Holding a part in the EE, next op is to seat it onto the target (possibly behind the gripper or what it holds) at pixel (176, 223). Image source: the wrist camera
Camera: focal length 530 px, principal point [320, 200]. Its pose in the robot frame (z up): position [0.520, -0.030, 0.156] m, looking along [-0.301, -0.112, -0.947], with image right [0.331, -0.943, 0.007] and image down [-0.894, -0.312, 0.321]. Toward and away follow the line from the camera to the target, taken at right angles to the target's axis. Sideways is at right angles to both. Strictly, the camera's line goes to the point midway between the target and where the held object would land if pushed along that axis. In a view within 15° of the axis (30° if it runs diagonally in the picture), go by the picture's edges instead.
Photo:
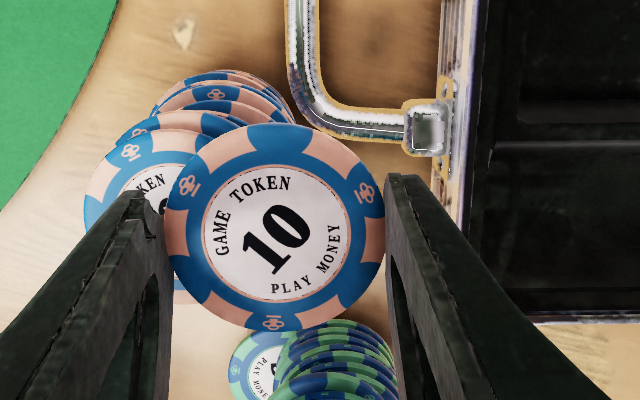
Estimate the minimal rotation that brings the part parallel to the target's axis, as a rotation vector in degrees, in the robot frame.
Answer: [-2, 0, 0]

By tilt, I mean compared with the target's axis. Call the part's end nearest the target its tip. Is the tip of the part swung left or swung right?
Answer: It's swung left.

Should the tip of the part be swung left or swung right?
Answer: It should be swung right.

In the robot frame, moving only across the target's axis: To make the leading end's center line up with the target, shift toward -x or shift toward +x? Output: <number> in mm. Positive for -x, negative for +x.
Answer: 12
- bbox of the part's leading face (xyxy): [166, 121, 385, 324]
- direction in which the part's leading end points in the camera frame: [-0.04, -0.32, 0.95]
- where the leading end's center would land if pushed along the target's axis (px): [282, 202]
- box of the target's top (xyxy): [82, 131, 269, 306]
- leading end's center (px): [277, 229]

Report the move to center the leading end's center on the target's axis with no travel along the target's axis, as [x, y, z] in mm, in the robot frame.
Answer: [-12.0, 19.8, 0.0]

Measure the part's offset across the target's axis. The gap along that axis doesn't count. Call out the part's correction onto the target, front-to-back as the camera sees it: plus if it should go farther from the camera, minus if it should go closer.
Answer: +14 mm

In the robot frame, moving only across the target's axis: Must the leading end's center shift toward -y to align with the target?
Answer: no
